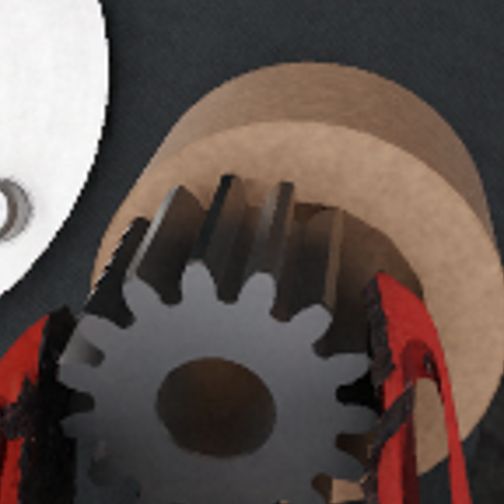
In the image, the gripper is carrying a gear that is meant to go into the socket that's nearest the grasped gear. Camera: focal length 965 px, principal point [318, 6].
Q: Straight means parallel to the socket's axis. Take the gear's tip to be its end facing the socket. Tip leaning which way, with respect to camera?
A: Toward the camera.
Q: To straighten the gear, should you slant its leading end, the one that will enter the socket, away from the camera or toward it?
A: away
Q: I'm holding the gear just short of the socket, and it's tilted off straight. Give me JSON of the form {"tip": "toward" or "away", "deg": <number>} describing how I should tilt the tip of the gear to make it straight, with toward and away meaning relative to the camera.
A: {"tip": "away", "deg": 3}
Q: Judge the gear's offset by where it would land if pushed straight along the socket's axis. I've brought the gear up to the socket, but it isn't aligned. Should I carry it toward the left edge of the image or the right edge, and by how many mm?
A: The right edge, 8.9 mm
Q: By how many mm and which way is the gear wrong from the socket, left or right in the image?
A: 8.9 mm left
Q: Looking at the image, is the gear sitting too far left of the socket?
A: Yes
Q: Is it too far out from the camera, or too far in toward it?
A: Too far in toward the camera, 9.0 mm.
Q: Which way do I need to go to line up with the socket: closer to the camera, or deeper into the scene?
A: Deeper into the scene.
